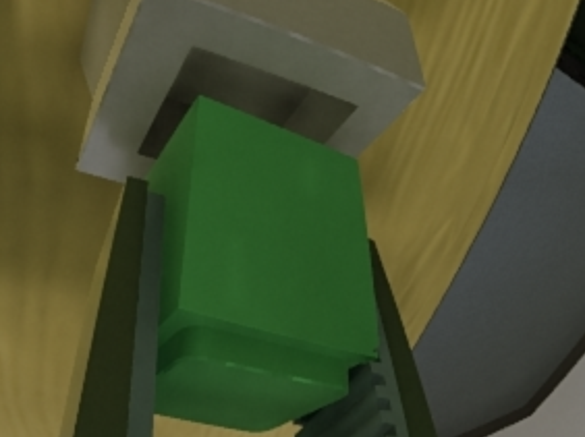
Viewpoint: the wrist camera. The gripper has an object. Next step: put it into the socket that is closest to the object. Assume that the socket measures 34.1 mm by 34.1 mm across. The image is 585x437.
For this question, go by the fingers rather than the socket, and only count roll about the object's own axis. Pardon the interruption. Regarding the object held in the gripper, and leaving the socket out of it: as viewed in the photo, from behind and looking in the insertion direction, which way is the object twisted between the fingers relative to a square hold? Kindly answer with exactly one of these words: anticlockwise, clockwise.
clockwise
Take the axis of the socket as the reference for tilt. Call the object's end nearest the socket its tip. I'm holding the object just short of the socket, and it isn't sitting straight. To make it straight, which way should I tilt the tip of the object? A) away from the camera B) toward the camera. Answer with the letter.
B
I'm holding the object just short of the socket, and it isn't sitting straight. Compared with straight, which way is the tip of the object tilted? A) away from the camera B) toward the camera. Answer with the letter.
A
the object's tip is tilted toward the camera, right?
no
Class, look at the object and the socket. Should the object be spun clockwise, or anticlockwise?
anticlockwise
